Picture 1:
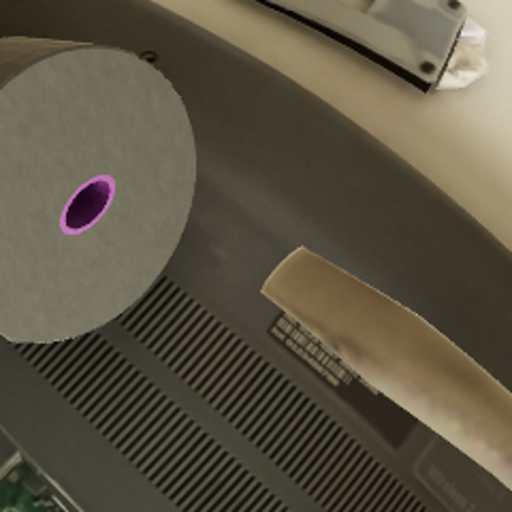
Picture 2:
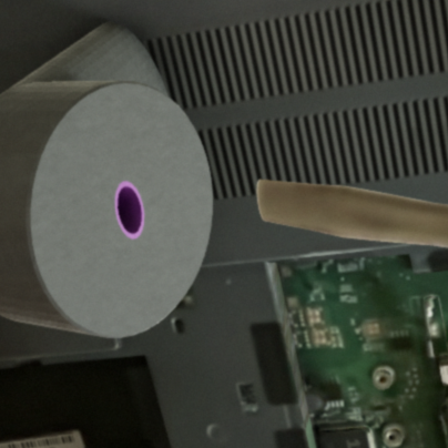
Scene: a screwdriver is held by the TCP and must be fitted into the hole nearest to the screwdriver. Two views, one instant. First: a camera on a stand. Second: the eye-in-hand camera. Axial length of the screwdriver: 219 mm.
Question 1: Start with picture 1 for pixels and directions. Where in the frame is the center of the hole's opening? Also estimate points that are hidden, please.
(88, 204)
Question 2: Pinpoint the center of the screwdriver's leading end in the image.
(281, 268)
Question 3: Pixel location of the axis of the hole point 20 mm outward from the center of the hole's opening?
(180, 253)
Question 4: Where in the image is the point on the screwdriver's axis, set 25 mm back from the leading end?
(461, 397)
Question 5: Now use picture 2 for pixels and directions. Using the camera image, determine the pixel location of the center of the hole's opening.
(129, 210)
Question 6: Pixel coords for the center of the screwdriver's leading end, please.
(260, 200)
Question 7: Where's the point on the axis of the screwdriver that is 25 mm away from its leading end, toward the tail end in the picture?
(390, 217)
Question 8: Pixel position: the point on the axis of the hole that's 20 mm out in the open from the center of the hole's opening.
(209, 216)
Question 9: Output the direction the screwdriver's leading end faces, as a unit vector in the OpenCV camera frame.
[-0.84, -0.11, 0.53]
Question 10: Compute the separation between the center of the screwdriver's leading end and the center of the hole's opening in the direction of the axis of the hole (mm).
33.1 mm
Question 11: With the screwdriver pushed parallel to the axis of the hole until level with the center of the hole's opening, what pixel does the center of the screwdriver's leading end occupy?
(121, 190)
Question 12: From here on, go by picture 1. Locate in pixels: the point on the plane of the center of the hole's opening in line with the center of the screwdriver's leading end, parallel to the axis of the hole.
(105, 183)
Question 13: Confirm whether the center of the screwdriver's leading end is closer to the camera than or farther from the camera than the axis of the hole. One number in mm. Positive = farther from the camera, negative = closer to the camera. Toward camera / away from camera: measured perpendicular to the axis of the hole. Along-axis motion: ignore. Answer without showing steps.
1.2
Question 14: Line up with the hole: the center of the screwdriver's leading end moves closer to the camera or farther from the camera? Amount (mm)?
closer, 1.2 mm
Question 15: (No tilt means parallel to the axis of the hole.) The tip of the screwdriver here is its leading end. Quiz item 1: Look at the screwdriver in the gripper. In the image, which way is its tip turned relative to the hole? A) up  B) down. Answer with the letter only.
A
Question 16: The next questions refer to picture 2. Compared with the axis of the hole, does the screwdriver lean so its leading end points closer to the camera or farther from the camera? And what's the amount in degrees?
closer, 4°
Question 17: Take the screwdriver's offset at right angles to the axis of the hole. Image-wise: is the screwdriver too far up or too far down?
Too far up
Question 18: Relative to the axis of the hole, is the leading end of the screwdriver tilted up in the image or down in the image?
up
